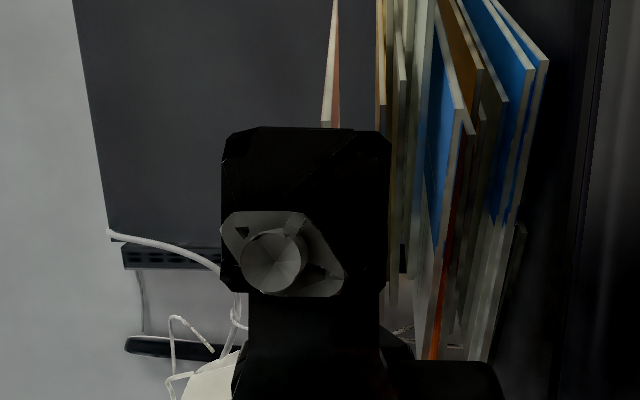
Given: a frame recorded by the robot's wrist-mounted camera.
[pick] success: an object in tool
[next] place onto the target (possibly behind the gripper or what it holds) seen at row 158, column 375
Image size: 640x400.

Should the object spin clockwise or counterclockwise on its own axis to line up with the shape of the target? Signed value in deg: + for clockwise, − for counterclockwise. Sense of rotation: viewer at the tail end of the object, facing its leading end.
10.3
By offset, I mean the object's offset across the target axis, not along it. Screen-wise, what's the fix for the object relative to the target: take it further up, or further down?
Take it further up on the screen.
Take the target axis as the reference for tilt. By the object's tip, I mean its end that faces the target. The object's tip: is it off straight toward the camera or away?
Away, by 3.6°.
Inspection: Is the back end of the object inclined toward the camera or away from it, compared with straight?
The back end is inclined 3.6° toward the camera.
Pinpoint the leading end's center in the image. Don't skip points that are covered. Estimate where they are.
(338, 179)
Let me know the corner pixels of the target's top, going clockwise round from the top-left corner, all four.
(374, 37), (375, 215), (375, 322), (375, 129)
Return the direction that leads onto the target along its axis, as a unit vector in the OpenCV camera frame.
[0.99, 0.00, -0.11]
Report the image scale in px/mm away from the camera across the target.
0.0
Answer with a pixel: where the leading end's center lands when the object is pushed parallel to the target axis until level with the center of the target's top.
(375, 178)
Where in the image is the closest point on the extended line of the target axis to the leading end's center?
(340, 158)
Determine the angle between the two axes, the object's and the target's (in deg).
3.6°
